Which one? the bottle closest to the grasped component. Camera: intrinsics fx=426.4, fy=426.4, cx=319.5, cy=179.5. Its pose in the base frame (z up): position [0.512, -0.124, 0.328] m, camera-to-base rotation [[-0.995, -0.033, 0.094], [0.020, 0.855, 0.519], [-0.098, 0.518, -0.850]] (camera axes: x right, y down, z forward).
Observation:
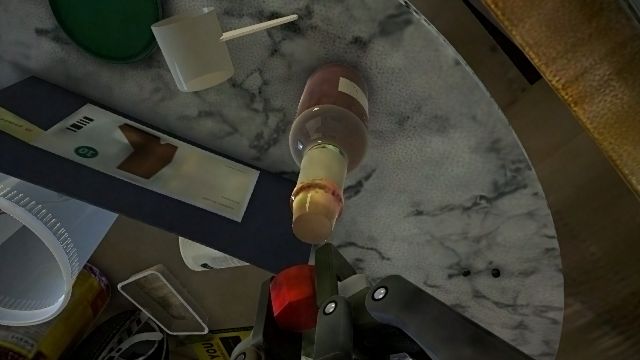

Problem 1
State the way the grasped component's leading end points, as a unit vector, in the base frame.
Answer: [0.31, -0.19, -0.93]

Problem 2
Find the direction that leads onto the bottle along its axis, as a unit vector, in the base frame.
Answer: [0.00, 0.00, -1.00]

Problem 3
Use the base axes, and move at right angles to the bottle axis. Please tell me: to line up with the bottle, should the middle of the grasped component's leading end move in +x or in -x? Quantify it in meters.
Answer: -x, 0.0022 m

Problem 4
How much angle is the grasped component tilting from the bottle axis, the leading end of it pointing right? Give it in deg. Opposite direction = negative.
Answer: -20

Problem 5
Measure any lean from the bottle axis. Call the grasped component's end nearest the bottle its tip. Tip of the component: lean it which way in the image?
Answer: Right

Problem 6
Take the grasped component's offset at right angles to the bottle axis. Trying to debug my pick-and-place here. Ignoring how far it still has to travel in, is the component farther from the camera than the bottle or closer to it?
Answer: Farther

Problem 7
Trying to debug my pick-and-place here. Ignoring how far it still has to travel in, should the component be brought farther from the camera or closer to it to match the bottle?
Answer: Closer

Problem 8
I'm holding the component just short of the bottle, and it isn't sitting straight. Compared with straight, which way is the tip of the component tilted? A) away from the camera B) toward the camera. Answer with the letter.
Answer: B
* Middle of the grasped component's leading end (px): [299, 283]
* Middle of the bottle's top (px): [312, 228]
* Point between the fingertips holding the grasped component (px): [309, 276]
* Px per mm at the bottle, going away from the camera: 1.8
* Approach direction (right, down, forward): [0.10, -0.52, 0.85]
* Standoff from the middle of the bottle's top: 0.0268 m
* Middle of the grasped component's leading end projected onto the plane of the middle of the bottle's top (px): [307, 241]
